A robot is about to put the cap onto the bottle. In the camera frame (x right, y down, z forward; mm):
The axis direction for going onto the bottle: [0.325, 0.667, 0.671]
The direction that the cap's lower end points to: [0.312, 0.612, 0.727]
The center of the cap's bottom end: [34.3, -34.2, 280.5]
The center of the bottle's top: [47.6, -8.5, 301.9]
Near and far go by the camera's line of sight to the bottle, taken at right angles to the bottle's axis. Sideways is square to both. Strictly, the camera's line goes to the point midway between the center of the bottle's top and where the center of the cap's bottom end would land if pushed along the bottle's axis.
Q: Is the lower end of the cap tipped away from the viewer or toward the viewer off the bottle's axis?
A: away
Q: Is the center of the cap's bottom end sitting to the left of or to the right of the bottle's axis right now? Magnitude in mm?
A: left, 1.4 mm
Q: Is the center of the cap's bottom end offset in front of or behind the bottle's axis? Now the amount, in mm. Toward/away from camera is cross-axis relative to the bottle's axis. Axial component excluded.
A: behind, 3.3 mm
